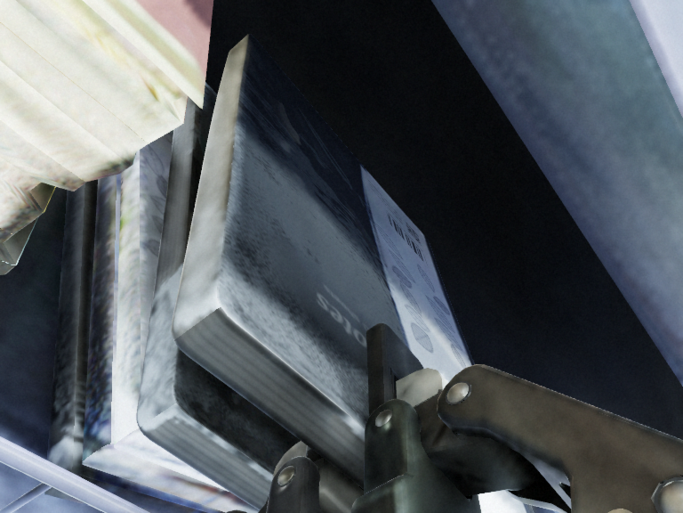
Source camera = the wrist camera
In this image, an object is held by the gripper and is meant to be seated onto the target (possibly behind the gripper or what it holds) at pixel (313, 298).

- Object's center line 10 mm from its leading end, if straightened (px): [367, 263]

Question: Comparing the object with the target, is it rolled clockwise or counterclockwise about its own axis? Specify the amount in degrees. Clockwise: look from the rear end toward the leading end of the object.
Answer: 6° clockwise

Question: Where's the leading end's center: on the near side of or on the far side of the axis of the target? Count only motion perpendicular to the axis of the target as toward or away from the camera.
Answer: Near side

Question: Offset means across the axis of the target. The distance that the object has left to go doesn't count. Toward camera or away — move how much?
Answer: 23.8 mm away from the camera.
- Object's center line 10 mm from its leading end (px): [367, 262]
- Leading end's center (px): [346, 277]
